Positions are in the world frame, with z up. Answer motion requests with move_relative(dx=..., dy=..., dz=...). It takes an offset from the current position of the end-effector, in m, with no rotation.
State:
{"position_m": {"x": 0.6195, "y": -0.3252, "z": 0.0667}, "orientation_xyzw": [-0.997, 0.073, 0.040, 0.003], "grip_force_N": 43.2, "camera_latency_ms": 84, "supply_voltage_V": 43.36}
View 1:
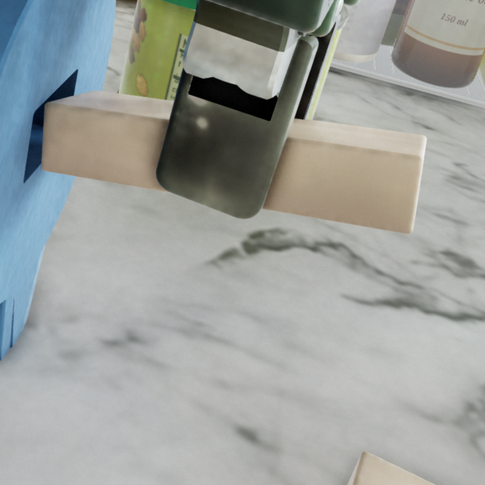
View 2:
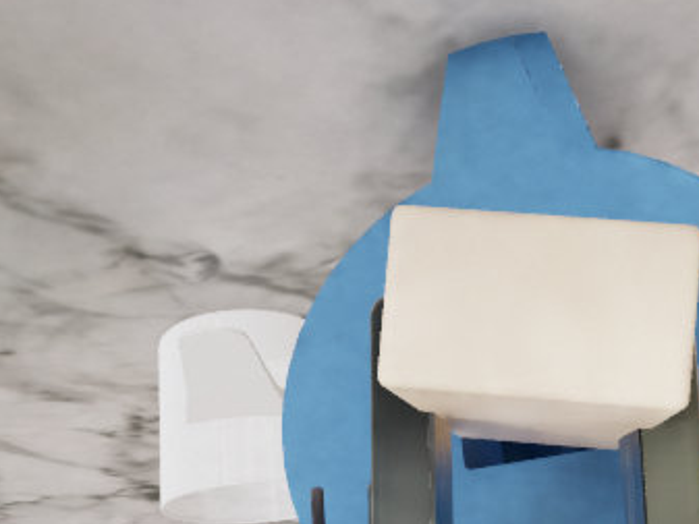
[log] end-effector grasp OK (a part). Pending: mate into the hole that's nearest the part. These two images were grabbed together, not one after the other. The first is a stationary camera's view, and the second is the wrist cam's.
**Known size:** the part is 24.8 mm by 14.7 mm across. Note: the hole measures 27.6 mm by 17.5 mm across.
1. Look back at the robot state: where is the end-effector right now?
{"x": 0.6195, "y": -0.3252, "z": 0.0667}
